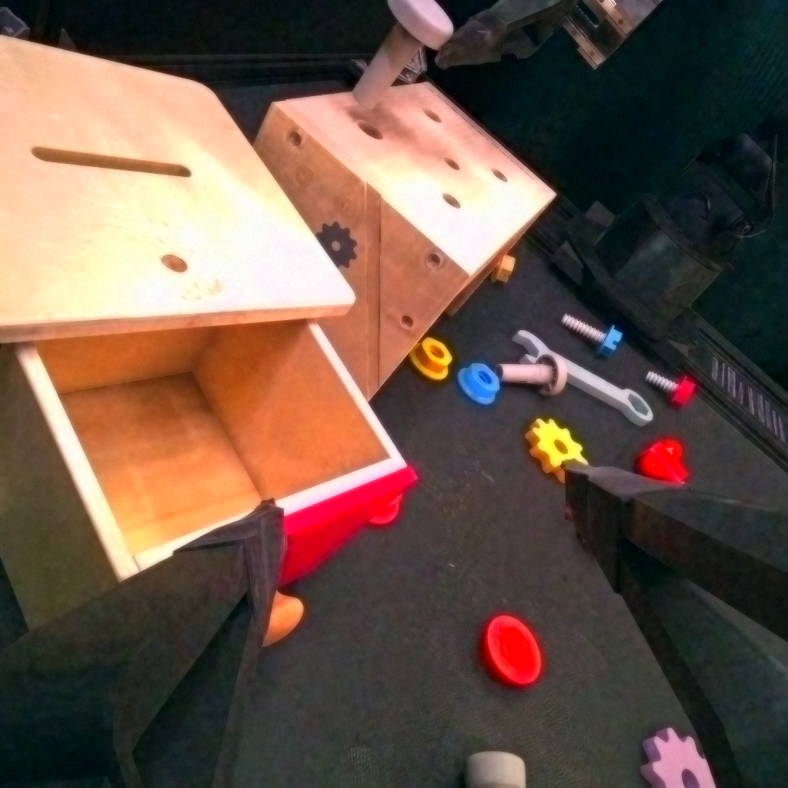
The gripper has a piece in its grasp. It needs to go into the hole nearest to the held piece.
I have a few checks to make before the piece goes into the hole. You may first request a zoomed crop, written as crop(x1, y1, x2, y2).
crop(260, 0, 440, 180)
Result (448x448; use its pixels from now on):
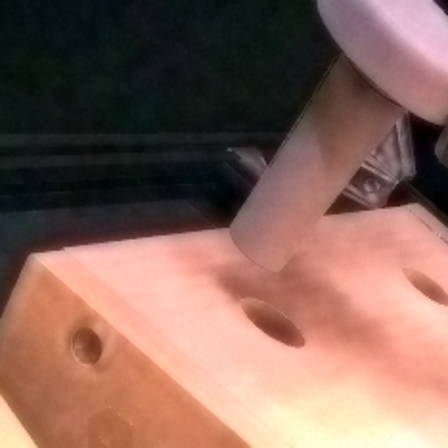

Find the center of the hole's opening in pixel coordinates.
x=273, y=322

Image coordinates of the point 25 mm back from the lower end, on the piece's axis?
x=323, y=150

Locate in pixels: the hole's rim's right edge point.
x=304, y=344

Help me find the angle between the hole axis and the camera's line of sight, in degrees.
70 deg

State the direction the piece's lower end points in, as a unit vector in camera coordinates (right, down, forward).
[-0.59, 0.51, 0.63]

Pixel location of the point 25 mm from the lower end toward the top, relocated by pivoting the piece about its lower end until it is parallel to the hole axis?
x=316, y=140

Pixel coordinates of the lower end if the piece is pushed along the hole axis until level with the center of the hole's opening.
x=230, y=293

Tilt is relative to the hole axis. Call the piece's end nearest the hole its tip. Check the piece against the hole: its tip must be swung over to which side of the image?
Right

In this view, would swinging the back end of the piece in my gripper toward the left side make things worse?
No

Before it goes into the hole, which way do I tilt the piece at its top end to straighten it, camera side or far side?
Far side
